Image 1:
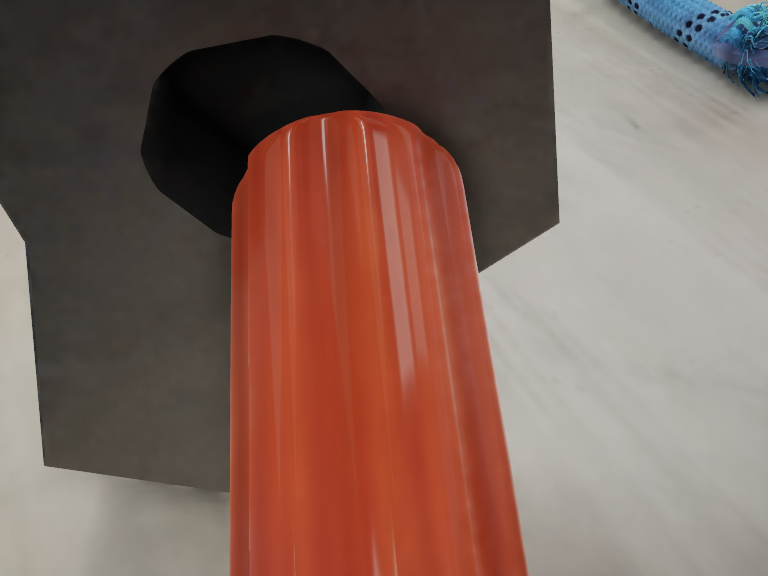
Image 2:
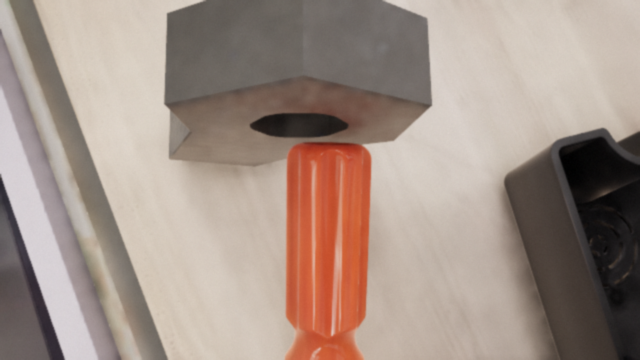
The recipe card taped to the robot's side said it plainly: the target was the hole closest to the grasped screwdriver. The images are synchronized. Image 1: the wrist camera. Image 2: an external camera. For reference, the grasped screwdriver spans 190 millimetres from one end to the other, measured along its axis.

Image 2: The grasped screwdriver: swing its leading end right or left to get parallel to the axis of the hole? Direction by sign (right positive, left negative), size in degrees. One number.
-2

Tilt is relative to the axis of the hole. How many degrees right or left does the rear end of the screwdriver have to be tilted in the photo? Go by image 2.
2° right.

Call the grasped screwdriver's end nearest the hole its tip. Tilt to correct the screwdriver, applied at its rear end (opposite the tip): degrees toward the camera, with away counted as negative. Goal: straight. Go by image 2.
16°

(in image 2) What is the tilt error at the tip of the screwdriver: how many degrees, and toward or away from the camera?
16° toward the camera

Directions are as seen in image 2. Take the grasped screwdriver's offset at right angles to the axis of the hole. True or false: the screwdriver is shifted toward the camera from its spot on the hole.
False
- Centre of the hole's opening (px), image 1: (267,149)
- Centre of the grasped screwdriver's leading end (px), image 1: (345,170)
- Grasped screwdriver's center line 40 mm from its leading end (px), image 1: (369,465)
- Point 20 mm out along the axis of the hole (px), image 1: (259,246)
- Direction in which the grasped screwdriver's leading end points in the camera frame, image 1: [-0.09, -0.86, 0.51]
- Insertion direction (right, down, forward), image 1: [-0.06, -0.69, 0.72]
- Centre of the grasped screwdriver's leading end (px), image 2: (329,143)
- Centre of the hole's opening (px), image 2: (299,126)
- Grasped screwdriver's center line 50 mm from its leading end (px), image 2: (326,281)
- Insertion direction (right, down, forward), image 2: [-0.02, -0.99, 0.13]
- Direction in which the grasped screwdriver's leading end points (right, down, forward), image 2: [0.02, -0.99, -0.14]
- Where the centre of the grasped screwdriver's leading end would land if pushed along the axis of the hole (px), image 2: (329,128)
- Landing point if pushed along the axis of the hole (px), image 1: (344,146)
